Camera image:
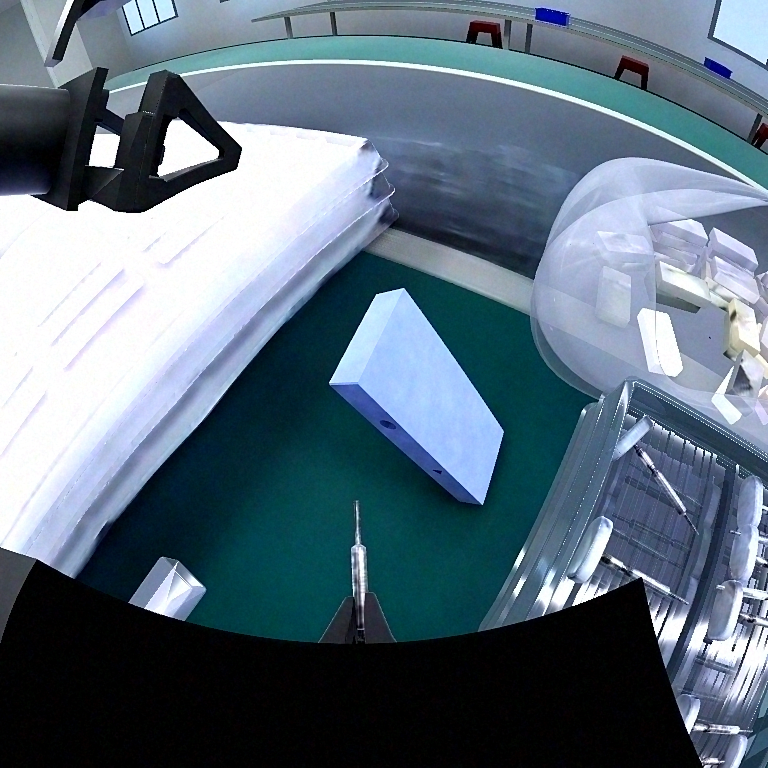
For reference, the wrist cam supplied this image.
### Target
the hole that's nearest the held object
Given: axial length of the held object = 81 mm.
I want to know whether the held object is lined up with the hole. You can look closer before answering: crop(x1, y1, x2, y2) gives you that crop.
crop(220, 320, 470, 570)
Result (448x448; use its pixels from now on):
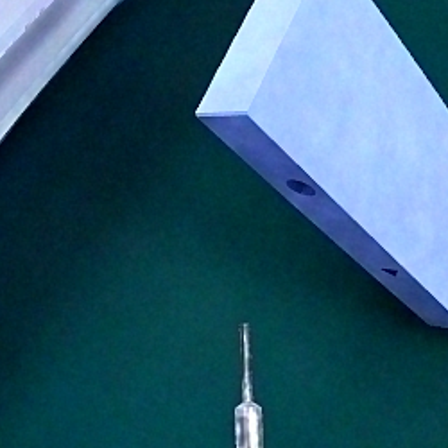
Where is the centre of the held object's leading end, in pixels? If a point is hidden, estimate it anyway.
[244, 322]
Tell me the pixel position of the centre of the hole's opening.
[300, 187]
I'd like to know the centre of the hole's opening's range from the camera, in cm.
16.5 cm
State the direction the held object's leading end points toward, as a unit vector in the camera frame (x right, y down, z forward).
[-0.06, -0.89, 0.46]
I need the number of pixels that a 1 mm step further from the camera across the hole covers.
1.5
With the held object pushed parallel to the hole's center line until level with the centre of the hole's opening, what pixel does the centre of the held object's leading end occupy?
[301, 188]
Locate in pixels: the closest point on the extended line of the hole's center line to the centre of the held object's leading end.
[243, 322]
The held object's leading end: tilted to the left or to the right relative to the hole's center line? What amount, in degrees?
25 degrees left
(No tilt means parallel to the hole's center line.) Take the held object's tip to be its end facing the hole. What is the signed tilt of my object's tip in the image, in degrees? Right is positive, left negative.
-25°
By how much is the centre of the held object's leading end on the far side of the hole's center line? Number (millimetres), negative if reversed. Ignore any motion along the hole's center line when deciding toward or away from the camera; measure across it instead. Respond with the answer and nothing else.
+0.1
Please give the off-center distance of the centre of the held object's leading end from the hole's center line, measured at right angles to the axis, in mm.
0.2
